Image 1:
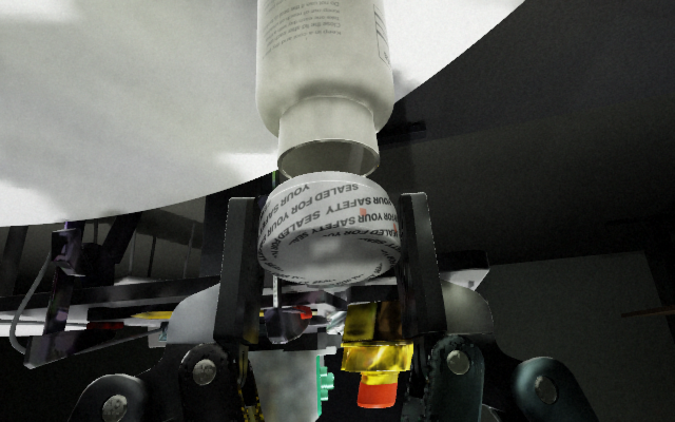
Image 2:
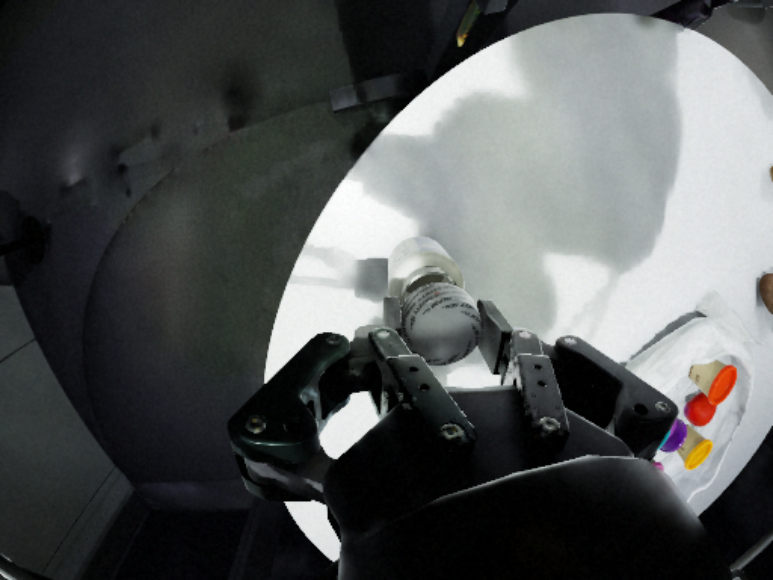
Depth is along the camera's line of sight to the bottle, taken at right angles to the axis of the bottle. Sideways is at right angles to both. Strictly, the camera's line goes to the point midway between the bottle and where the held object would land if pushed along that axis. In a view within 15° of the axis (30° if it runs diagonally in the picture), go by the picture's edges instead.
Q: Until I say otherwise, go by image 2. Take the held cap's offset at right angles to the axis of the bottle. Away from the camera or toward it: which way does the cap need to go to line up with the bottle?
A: toward
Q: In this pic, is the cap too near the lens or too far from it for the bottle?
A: Too far
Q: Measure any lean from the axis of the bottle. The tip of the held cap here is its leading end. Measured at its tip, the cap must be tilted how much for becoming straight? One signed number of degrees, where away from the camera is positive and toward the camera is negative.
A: +11°
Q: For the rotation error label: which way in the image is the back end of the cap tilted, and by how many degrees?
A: Left, 4°
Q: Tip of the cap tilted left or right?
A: Right
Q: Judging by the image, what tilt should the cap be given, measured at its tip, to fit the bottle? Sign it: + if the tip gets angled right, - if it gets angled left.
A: -4°
